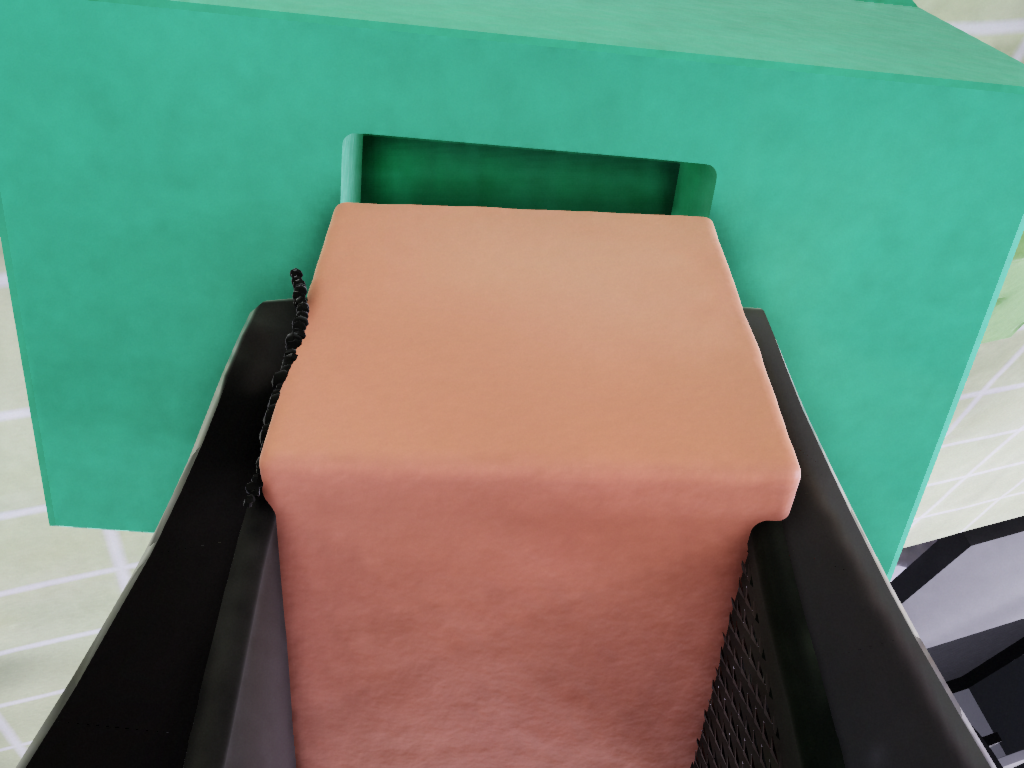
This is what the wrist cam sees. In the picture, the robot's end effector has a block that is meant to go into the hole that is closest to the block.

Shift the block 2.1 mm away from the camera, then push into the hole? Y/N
No. That move goes the wrong way. Tilt the block's back end 5.7 deg toward the camera, pivoting on its leading end. Turn it 2.8 deg clockwise, as seen from its back end. Shift the block 2.1 mm toward the camera. Then slide it straight in.
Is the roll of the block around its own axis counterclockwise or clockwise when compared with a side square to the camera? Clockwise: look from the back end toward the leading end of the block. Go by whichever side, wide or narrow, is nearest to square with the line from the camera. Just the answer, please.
Clockwise
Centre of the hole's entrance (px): (512, 321)
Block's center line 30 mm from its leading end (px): (515, 598)
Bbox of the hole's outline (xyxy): [334, 129, 720, 478]
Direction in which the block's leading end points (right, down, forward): [0.00, -0.59, 0.81]
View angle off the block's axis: 35.5 deg
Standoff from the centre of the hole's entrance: 6.2 mm
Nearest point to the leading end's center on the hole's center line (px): (512, 350)
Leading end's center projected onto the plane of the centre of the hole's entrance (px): (513, 338)
